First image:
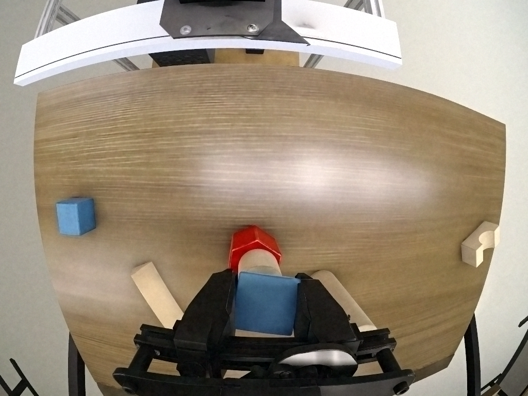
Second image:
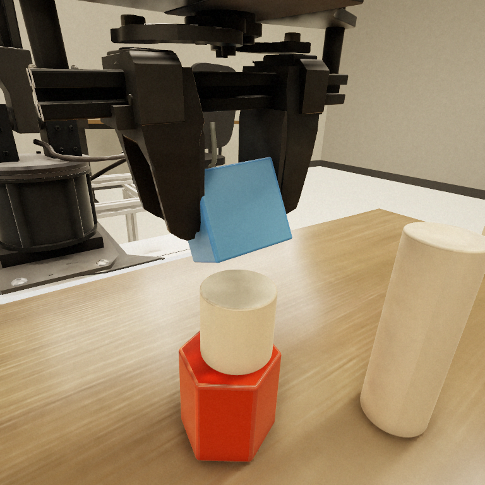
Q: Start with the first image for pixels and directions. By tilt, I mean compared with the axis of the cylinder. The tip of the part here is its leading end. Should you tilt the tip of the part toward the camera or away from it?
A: toward
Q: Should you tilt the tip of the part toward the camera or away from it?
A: toward
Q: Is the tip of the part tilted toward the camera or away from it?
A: away
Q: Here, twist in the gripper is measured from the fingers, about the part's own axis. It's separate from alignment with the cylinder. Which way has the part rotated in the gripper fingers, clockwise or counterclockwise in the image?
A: Clockwise
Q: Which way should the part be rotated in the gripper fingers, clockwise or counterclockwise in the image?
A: Counterclockwise
